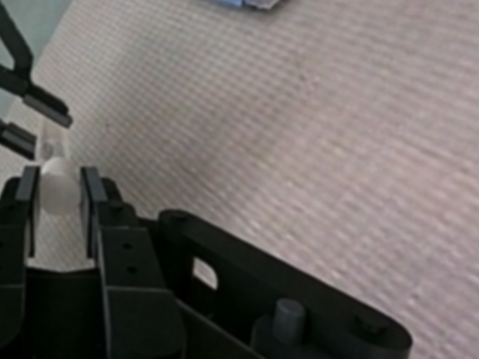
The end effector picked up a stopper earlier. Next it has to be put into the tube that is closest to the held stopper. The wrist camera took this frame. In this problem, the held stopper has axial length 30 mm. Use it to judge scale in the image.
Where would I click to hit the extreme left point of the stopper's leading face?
(42, 172)

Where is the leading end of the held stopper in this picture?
(59, 172)

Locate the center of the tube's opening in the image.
(52, 156)

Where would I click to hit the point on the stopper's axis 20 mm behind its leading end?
(59, 186)

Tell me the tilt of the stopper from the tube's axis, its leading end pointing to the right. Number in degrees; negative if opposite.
1

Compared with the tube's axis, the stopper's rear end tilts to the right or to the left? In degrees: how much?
1° left
